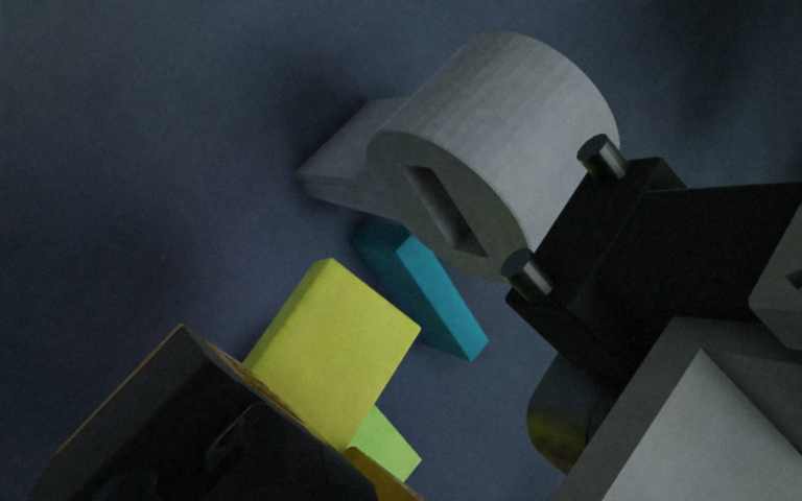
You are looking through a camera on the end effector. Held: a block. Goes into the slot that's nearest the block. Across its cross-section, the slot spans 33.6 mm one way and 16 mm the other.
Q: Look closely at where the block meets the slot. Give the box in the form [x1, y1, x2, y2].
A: [140, 70, 550, 480]
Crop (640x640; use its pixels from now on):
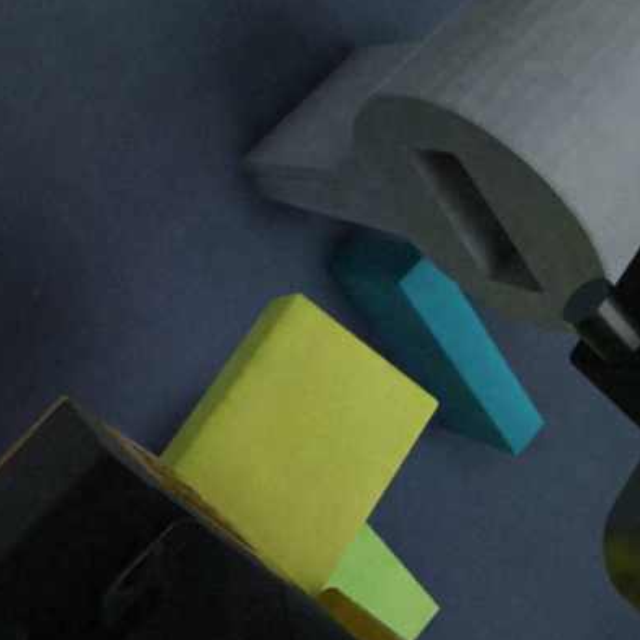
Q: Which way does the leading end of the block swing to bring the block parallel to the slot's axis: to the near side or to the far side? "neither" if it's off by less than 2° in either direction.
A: neither
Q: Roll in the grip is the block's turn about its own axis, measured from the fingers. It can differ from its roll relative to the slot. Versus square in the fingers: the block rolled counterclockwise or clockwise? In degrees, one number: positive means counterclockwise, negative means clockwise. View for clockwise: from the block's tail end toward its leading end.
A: 7
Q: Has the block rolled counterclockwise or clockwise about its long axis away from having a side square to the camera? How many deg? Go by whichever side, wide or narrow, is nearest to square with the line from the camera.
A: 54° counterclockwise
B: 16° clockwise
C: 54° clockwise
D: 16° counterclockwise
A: B
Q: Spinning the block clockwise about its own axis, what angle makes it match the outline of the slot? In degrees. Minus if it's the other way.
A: 20
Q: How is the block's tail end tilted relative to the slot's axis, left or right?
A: Right
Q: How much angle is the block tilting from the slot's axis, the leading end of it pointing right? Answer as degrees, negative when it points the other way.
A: -8
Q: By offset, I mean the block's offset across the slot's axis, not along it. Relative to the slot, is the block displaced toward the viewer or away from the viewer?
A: Toward the viewer
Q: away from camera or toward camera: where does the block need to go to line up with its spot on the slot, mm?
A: away from camera, 2.0 mm
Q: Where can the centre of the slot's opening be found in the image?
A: (474, 221)
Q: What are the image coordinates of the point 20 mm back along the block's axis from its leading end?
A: (289, 449)
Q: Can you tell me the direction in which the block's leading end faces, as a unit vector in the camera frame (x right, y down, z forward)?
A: [0.52, -0.78, 0.34]
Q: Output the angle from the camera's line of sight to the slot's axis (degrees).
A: 65
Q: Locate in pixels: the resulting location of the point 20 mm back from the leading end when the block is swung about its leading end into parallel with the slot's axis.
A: (275, 437)
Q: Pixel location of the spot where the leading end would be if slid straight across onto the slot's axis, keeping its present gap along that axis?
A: (356, 351)
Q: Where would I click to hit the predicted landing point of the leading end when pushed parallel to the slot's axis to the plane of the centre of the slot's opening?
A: (476, 216)
